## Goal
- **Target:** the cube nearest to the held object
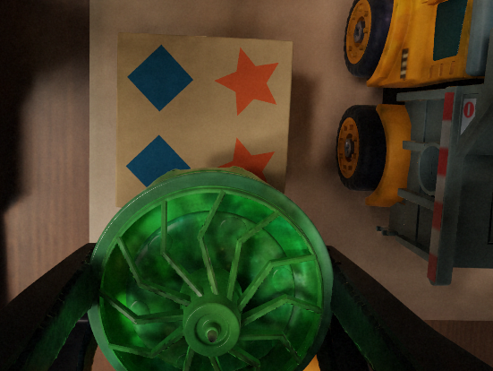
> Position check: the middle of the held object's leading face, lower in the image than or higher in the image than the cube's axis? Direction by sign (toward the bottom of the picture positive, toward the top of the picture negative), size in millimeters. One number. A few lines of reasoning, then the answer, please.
Leading end at (209, 258), cube at (203, 125)
Gap along the axis ≈ 14.5 mm
Pushed straight on, it lands at (208, 240)
Its miss has a component of 115.5 px toward the bottom of the picture
Scale that way ≈ 3.45 px/mm
Offset = 115.5 / 3.45 = 33.5 mm
Answer: 33.5
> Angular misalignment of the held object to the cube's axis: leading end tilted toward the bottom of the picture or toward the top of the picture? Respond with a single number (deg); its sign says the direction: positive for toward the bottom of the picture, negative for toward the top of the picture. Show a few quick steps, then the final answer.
Leading end at (209, 258)
30 mm back along its center line: (211, 317)
If it were straight, that would be at (214, 316)
The difference has a component of 1.4 px toward the bottom of the picture
At about 5.21 px/mm, that's 1.4 / 5.21 = 0.3 mm
Its back end leans asin(0.3 / 30) = 1° that way, so its leading end points toward the top of the picture
Answer: -1
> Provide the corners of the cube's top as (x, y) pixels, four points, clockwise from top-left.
(116, 30), (295, 39), (285, 214), (113, 208)
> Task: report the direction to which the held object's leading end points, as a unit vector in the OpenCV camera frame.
[-0.02, -0.12, 0.99]
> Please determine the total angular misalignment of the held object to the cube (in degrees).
1°
